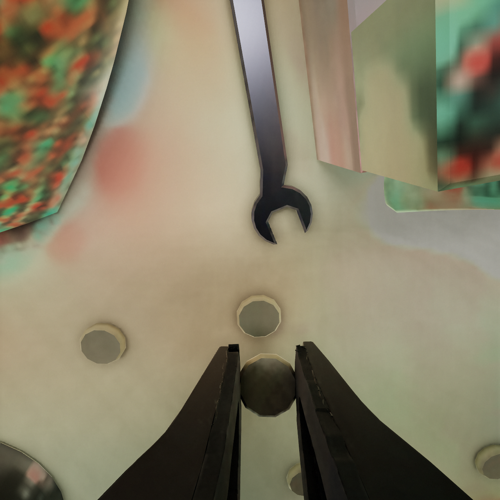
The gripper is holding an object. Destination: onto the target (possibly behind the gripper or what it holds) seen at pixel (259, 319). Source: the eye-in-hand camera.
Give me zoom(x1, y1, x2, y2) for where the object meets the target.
zoom(170, 280, 340, 450)
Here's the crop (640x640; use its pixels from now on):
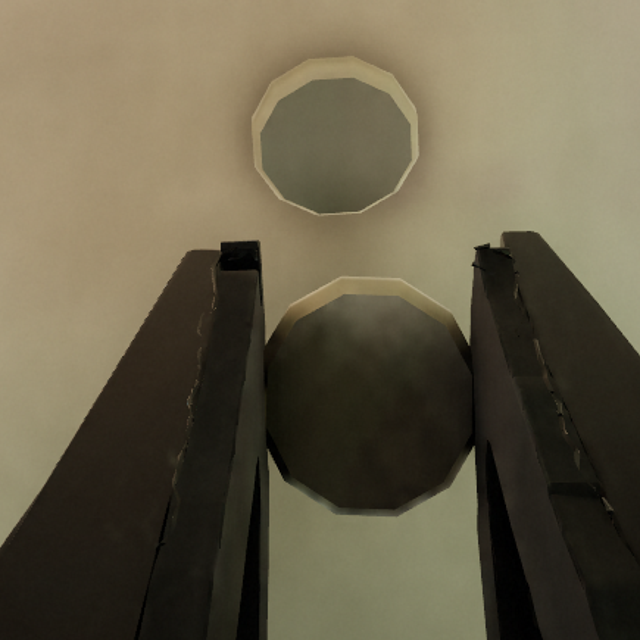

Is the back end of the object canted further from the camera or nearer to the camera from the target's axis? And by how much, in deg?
26° nearer

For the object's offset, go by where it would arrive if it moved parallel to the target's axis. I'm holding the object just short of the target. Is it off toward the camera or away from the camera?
It's off away from the camera.

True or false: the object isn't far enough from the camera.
False
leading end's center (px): (367, 385)
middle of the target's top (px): (336, 146)
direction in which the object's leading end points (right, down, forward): [0.02, 0.13, 0.99]
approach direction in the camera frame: [-0.03, -0.30, 0.95]
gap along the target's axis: 32 mm
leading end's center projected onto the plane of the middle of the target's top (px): (341, 165)
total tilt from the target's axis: 26°
